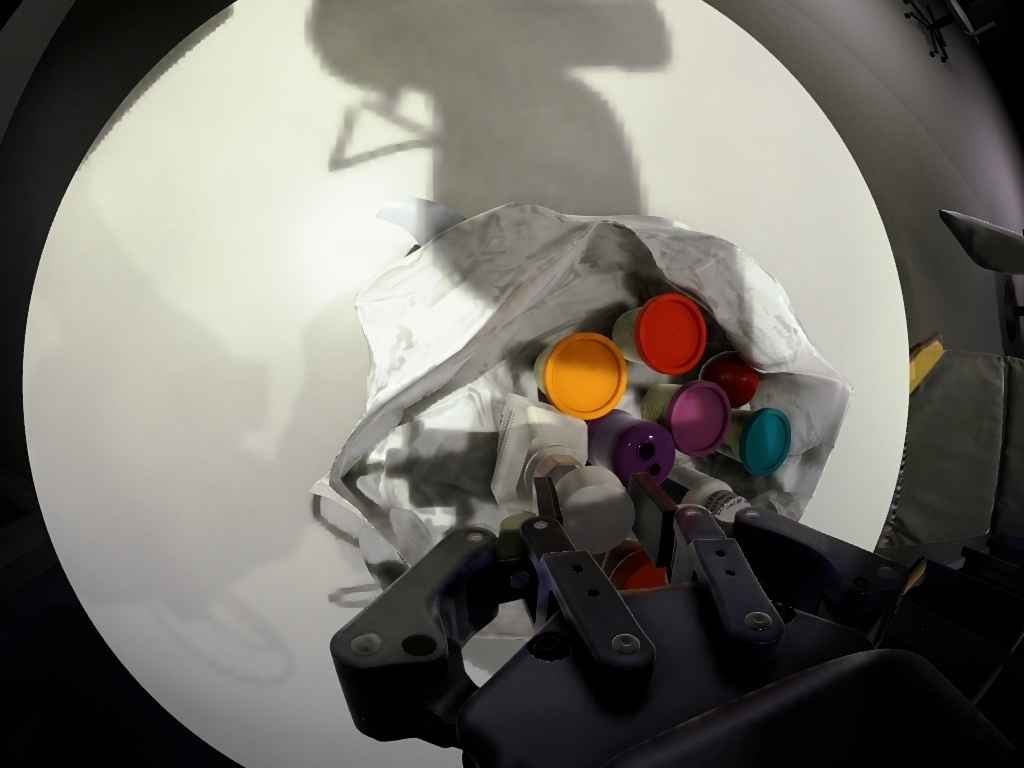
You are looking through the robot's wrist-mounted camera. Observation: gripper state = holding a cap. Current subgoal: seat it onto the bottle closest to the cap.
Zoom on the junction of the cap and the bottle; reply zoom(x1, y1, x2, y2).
zoom(510, 420, 660, 570)
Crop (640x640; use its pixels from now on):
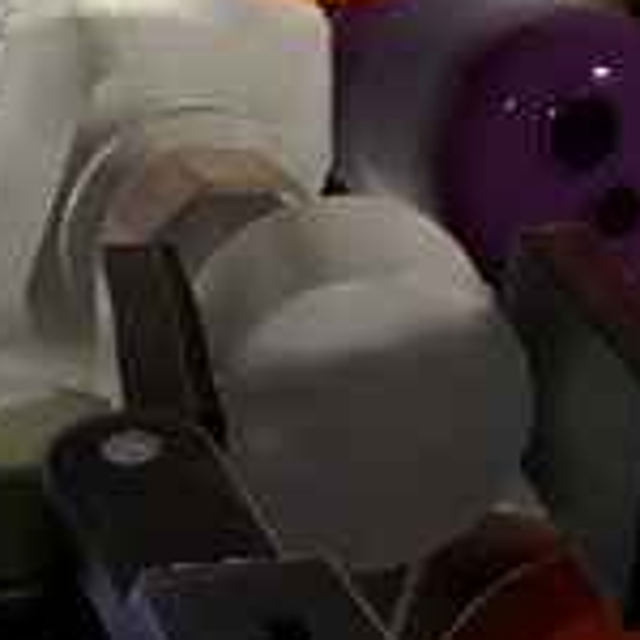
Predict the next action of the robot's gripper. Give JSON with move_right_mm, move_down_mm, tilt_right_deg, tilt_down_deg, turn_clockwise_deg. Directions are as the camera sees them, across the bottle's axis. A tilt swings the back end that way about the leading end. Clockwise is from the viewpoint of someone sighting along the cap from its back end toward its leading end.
{"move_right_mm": -2.3, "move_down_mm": 0.6, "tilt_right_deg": 10, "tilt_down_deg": -5, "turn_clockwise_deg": 0}
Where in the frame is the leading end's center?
(332, 344)
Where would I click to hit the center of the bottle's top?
(244, 289)
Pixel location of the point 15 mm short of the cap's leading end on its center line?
(363, 416)
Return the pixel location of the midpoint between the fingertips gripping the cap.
(334, 329)
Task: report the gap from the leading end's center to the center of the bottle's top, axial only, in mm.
20 mm
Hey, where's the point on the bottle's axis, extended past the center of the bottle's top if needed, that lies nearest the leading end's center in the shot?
(308, 353)
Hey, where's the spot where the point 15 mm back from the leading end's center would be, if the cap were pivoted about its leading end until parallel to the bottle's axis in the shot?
(392, 401)
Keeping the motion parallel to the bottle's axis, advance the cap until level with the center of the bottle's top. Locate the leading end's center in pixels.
(265, 282)
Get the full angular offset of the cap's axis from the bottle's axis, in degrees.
11°
